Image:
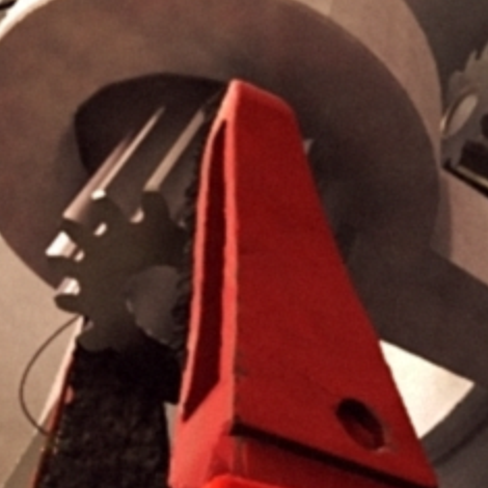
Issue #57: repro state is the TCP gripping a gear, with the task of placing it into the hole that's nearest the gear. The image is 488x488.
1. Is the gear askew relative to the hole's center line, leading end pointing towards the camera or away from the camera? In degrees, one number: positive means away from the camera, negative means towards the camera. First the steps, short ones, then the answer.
Leading end at [230, 210]
10 mm back along its center line: [210, 246]
If it were straight, that would be at [219, 252]
The difference has a component of 1.9 px towards the camera
At about 4.52 px/mm, that's 1.9 / 4.52 = 0.4 mm
Its rear end leans asin(0.4 / 10) = 2° that way, so its leading end points away from the camera
=> 2

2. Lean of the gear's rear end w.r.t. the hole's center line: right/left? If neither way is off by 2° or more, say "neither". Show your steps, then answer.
Leading end at [230, 210]
10 mm back along its center line: [210, 246]
If it were straight, that would be at [219, 252]
The difference has a component of 10.0 px left
At about 6.37 px/mm, that's 10.0 / 6.37 = 1.6 mm
Its rear end leans asin(1.6 / 10) = 9° that way, so its leading end points right
=> Left

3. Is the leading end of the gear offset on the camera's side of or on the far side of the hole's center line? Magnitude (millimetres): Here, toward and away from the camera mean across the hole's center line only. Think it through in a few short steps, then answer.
Leading end at [230, 210], hole at [187, 192]
Gap along the axis ≈ 3.8 mm
Pushed straight in, it lands at [234, 196]
Its miss has a component of 9.9 px towards the camera
Scale that way ≈ 4.42 px/mm
Offset = 9.9 / 4.42 = 2.2 mm
=> 2.2 mm to the camera's side

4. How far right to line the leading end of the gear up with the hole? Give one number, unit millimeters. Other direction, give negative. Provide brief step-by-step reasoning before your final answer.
Leading end at [230, 210], hole at [187, 192]
Gap along the axis ≈ 3.8 mm
Pushed straight in, it lands at [234, 196]
Its miss has a component of 46.8 px right
Scale that way ≈ 5.92 px/mm
Offset = 46.8 / 5.92 = 7.9 mm
=> -7.9
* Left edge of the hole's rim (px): [54, 150]
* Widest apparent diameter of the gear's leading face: 256 px
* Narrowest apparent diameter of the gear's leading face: 195 px
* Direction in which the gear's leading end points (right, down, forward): [0.38, -0.56, 0.74]
